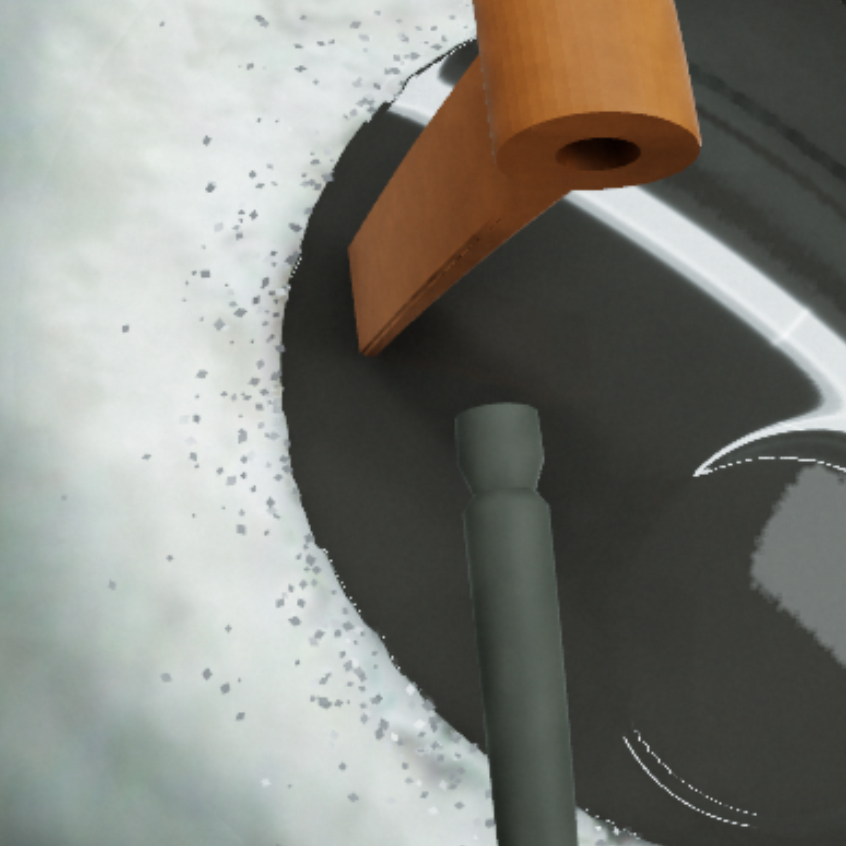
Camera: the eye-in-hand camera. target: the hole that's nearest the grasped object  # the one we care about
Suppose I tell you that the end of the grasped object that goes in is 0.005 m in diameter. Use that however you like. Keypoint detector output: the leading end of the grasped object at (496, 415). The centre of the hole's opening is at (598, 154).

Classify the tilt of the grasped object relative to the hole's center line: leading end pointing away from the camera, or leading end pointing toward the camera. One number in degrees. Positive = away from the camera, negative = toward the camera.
9
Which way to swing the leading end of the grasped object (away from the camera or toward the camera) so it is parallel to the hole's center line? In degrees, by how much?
toward, 9°
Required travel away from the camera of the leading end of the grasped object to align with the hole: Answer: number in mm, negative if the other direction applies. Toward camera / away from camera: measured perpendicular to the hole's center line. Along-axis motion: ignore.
9.8
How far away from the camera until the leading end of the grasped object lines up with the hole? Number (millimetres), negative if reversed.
9.8
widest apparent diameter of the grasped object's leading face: 85 px
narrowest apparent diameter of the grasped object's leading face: 23 px
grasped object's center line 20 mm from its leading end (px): (528, 741)
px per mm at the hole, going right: 14.3
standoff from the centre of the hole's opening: 22.2 mm
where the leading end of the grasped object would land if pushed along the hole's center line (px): (459, 106)
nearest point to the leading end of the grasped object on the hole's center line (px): (630, 424)
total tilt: 9°
